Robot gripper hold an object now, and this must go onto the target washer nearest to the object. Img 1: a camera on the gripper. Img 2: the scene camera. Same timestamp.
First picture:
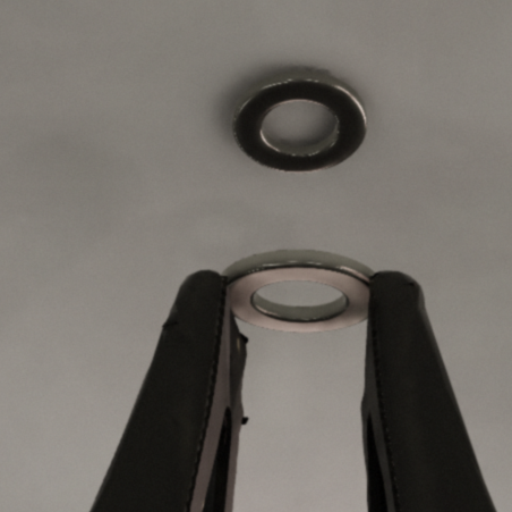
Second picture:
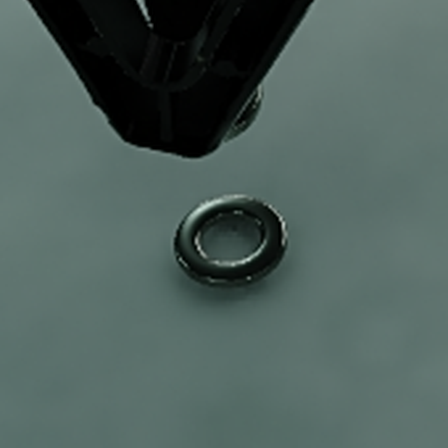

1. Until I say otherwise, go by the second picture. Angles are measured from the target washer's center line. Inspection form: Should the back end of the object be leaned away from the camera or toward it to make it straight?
The back end should be leaned 4.3° away from the camera.
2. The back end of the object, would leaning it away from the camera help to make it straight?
Yes
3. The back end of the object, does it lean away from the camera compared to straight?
No
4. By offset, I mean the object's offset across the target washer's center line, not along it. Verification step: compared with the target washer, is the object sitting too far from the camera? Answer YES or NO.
YES
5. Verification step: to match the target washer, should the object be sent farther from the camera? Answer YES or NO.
NO
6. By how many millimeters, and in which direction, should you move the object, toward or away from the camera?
1 mm toward the camera
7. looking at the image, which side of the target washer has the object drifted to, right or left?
left
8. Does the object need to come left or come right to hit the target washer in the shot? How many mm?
Right, 3 mm
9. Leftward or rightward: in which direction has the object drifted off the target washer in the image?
Leftward
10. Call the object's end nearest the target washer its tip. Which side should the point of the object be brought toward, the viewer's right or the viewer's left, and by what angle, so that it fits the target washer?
The viewer's right, 7.5°
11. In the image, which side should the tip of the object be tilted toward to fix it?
Right
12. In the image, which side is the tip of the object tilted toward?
Left
